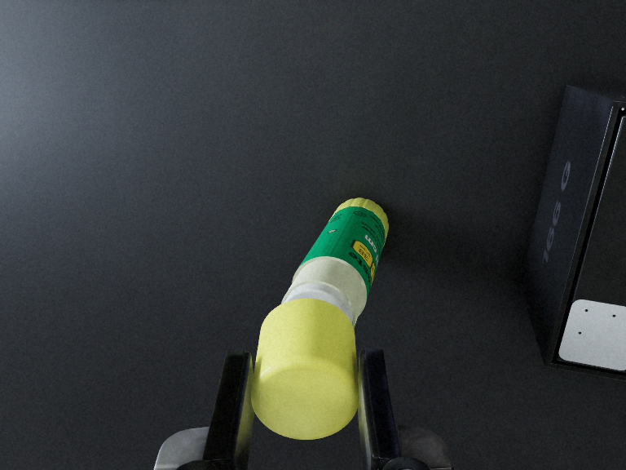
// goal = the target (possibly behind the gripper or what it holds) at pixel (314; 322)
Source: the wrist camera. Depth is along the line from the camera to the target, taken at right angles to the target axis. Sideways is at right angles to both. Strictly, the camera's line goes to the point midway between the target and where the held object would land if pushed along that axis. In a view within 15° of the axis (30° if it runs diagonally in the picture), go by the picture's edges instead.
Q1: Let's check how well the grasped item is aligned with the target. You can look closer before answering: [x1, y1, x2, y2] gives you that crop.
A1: [190, 240, 400, 450]
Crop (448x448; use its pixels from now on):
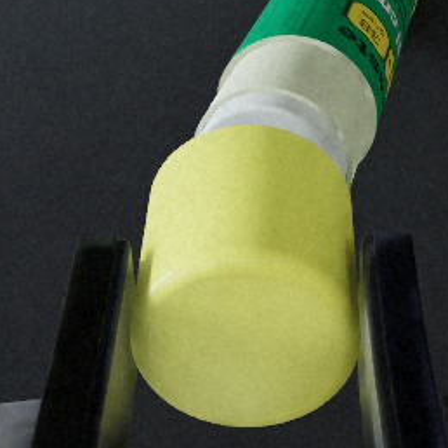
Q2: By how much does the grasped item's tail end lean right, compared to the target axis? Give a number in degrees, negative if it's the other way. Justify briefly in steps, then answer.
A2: Leading end at (250, 208)
20 mm back along its center line: (246, 299)
If it were straight, that would be at (216, 281)
The difference has a component of 35.5 px right
At about 7.33 px/mm, that's 35.5 / 7.33 = 4.8 mm
Its tail end leans asin(4.8 / 20) = 14° that way, so its leading end points left
Final answer: 14
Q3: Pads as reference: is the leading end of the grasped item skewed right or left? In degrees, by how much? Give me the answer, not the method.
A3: 0°
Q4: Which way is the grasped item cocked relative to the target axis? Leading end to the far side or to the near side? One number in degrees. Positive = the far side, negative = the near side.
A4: -3
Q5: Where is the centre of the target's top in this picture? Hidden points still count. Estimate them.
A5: (264, 177)
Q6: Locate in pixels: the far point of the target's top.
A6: (236, 237)
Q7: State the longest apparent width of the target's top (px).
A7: 155 px
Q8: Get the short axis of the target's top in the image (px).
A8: 133 px
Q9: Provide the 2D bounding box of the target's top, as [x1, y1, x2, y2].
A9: [189, 105, 341, 246]
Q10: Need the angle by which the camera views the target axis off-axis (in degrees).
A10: 31°
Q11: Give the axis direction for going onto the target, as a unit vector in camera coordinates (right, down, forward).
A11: [0.22, -0.32, 0.92]
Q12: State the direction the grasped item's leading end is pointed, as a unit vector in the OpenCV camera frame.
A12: [0.02, -0.46, 0.89]
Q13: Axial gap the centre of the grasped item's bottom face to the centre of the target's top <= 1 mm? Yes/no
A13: no
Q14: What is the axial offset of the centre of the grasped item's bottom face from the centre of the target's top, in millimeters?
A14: 9.9 mm
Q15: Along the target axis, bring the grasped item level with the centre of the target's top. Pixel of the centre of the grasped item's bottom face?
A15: (264, 177)
